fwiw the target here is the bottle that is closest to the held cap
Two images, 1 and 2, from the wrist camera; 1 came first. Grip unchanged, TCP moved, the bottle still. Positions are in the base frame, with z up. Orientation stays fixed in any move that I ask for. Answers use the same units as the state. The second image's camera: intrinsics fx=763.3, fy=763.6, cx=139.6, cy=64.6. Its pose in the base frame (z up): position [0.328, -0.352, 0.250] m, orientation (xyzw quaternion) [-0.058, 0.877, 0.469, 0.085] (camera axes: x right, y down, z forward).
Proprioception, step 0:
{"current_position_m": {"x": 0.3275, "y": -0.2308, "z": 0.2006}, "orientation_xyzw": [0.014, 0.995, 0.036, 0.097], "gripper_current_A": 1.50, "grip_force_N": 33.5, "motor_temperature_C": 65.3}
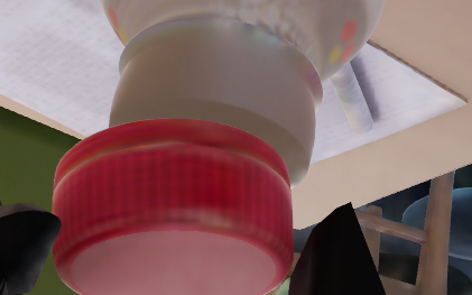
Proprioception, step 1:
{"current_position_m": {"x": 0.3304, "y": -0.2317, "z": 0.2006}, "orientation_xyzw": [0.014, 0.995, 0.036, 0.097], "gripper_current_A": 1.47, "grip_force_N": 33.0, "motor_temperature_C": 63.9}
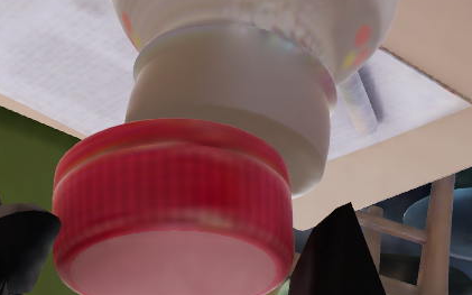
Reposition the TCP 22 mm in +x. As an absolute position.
{"x": 0.3524, "y": -0.2317, "z": 0.2006}

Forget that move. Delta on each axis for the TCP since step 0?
{"x": 0.0029, "y": -0.0009, "z": 0.0000}
